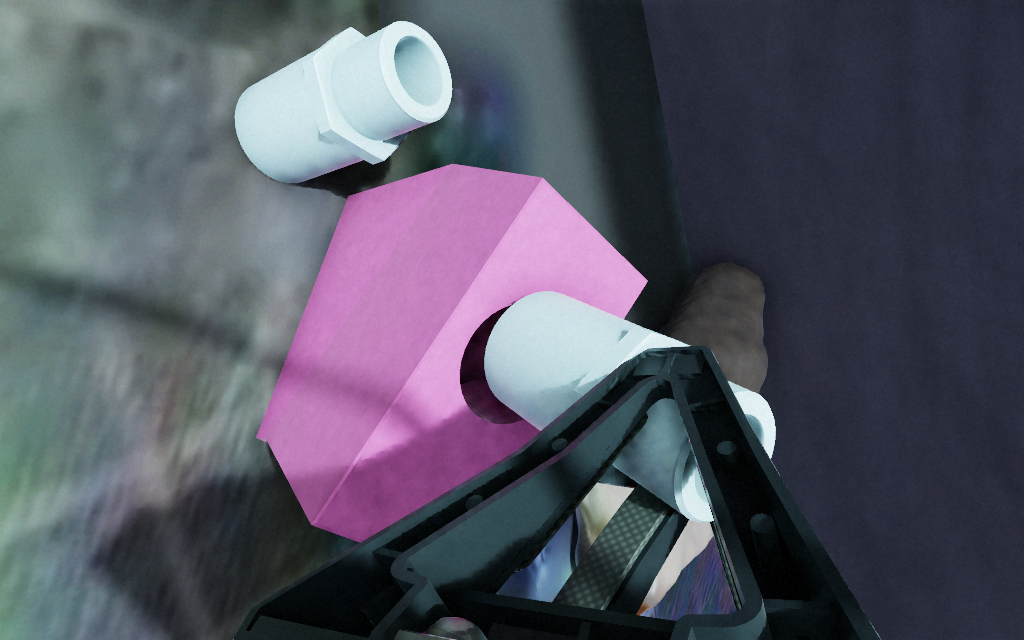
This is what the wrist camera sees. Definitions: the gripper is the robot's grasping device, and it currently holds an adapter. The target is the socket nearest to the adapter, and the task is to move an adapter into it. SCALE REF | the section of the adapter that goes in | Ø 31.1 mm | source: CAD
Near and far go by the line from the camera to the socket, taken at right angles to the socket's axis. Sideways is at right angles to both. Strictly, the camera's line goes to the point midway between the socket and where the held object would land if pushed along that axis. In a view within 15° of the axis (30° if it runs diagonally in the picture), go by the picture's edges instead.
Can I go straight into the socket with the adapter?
Not yet. Move the adapter 5.6 mm toward the bottom of the picture and 1.8 mm toward the viewer. Then push it straight in.
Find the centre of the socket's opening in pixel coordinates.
(516, 364)
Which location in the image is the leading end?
(537, 350)
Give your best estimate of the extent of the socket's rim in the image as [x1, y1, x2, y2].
[459, 303, 567, 423]
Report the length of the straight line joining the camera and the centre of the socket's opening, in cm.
16.4 cm
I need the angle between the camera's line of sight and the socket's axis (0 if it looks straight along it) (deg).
38°
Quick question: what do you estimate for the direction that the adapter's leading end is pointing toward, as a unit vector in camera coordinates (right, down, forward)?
[-0.52, -0.28, 0.81]
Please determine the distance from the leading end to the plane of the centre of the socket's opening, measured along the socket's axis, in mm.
2.4 mm
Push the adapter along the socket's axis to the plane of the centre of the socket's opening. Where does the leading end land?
(532, 348)
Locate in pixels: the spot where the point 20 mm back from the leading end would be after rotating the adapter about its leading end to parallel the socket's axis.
(586, 377)
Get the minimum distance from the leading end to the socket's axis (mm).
5.9 mm
